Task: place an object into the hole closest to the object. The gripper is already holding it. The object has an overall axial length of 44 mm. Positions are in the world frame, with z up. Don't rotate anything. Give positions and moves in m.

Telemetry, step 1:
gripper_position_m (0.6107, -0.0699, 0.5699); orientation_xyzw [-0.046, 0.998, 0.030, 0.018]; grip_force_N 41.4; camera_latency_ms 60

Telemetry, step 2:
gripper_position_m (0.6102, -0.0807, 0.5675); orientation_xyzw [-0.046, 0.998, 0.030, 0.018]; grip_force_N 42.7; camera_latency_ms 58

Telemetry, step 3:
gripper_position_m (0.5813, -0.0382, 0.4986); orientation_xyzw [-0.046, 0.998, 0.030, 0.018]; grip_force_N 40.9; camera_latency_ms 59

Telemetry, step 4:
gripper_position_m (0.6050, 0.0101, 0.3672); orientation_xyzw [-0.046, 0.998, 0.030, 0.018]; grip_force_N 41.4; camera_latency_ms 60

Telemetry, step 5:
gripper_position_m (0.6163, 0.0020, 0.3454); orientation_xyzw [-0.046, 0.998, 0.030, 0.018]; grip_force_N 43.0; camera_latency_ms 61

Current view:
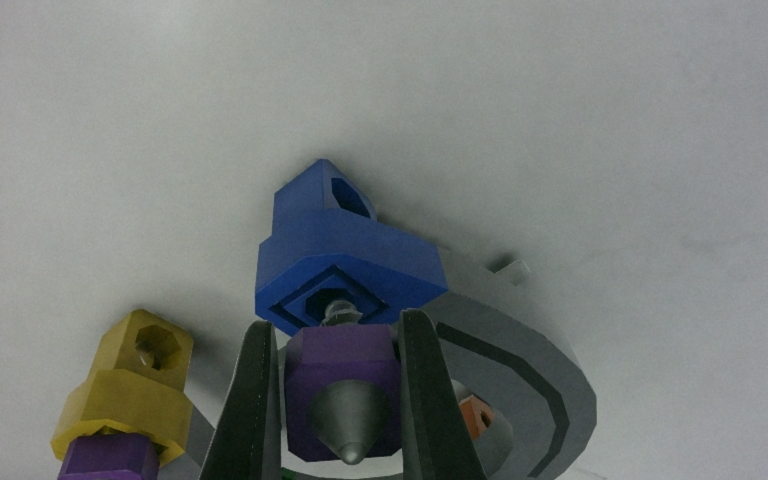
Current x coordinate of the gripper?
0.6163 m
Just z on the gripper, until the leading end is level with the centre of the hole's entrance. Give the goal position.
(0.6163, 0.0020, 0.3435)
